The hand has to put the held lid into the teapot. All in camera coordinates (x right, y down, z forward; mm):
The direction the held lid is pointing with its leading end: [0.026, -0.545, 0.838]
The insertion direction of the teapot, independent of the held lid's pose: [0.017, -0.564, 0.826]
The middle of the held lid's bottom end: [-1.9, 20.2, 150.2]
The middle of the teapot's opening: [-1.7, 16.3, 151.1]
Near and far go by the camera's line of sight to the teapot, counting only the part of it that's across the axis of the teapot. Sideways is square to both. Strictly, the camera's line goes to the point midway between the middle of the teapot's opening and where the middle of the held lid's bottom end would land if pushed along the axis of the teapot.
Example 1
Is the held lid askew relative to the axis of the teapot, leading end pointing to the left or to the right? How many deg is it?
1° right
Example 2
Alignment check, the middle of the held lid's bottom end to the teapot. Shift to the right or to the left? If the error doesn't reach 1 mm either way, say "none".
none
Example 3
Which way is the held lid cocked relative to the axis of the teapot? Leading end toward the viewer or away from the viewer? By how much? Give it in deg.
1° away
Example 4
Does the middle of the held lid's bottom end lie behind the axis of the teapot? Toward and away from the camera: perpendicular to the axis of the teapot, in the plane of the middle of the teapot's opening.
yes
